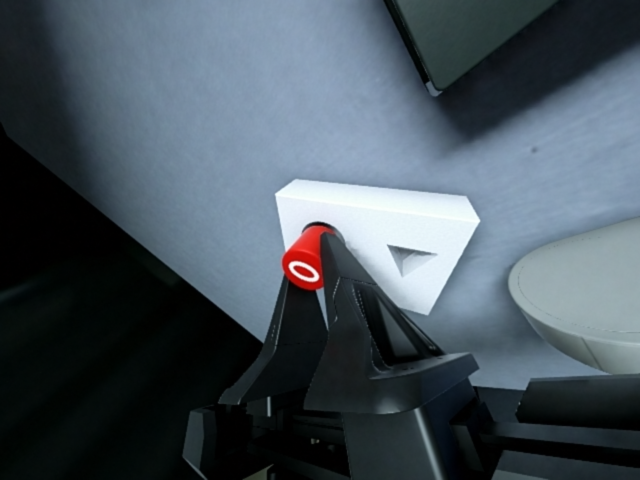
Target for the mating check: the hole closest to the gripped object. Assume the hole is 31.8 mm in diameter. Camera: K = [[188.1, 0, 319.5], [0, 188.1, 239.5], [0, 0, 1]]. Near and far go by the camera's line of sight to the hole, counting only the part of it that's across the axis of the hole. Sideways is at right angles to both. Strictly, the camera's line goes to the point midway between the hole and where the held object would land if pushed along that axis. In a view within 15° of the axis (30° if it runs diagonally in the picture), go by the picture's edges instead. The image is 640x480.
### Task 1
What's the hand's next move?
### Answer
Swing the gripped object's rear end 4° to the far side, pivoting on its leading end. Then slide it straight in.
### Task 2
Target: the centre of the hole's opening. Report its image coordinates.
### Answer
(322, 242)
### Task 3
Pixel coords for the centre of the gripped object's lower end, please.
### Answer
(321, 244)
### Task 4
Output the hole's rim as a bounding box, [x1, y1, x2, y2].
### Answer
[301, 221, 345, 260]
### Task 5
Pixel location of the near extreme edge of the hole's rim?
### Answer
(332, 225)
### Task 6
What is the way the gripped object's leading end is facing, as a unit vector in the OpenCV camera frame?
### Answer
[0.35, -0.50, 0.79]
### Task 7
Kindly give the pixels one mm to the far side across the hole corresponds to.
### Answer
1.1
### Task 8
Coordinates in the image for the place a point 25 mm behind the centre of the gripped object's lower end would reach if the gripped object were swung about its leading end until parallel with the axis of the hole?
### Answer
(306, 270)
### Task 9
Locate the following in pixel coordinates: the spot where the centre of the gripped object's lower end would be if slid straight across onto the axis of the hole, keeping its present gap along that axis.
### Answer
(321, 244)
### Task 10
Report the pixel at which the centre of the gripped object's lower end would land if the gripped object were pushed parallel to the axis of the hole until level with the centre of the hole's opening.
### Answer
(323, 241)
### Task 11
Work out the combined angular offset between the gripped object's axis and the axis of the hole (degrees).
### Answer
5°
